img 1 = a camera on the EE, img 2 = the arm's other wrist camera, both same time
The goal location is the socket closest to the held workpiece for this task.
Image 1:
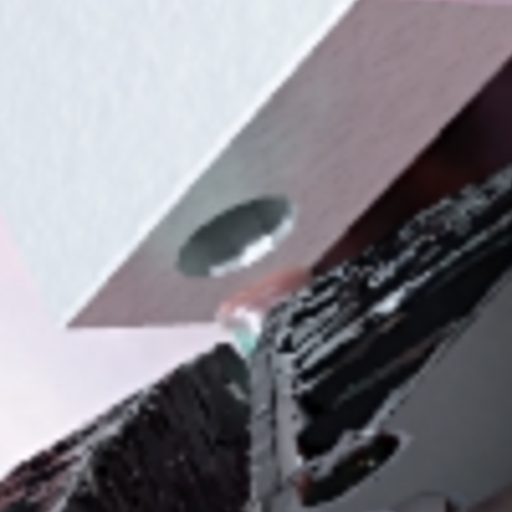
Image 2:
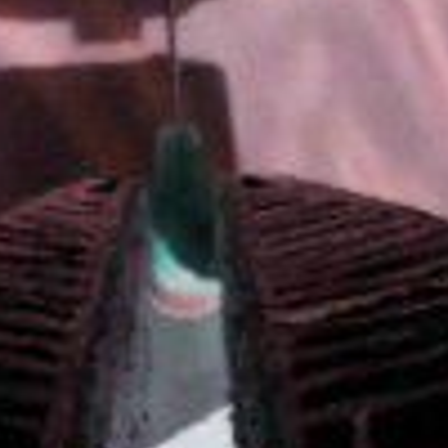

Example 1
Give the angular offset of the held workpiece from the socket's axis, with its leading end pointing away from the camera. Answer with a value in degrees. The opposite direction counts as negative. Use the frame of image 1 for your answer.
-12
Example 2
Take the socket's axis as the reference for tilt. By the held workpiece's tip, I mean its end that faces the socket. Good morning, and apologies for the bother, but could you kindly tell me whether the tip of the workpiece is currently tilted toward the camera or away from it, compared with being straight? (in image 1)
Toward
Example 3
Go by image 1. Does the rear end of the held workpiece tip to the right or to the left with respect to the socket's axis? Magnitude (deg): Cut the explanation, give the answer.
right, 1°
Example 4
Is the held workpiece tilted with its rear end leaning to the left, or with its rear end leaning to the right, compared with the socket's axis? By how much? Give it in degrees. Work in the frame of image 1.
right, 1°
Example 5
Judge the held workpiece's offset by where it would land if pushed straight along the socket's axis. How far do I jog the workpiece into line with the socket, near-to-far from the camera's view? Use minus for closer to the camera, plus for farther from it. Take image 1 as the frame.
-3.0 mm
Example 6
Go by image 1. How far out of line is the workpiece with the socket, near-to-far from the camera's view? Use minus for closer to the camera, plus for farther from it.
+3.0 mm
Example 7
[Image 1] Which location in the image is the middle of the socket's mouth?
(237, 237)
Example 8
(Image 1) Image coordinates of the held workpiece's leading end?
(260, 292)
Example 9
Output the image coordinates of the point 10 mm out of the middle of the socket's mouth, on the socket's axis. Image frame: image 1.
(304, 363)
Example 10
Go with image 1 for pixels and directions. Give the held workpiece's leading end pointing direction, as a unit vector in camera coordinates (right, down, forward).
[-0.48, -0.82, 0.30]
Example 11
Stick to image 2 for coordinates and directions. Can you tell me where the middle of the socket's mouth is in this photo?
(181, 331)
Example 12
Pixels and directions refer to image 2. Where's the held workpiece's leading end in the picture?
(188, 287)
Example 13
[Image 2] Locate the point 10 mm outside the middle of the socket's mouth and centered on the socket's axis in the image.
(175, 280)
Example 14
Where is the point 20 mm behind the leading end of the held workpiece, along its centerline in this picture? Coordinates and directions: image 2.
(177, 133)
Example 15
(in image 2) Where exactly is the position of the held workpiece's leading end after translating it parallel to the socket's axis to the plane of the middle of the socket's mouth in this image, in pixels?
(189, 301)
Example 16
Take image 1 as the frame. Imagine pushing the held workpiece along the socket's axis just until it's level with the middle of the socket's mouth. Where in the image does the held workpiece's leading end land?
(242, 257)
